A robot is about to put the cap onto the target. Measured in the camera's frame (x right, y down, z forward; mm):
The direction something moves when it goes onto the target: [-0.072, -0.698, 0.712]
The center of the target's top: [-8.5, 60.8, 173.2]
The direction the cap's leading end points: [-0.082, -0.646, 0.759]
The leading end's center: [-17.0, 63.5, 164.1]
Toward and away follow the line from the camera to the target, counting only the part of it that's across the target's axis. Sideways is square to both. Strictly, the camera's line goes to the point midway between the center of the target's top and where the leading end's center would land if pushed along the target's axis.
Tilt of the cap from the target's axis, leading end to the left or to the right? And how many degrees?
Left, 0.5°
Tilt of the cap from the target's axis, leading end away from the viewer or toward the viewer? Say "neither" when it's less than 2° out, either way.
Away
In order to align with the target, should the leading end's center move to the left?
No
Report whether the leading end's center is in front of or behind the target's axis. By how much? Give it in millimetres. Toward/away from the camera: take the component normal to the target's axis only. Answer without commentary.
In front, 4.1 mm
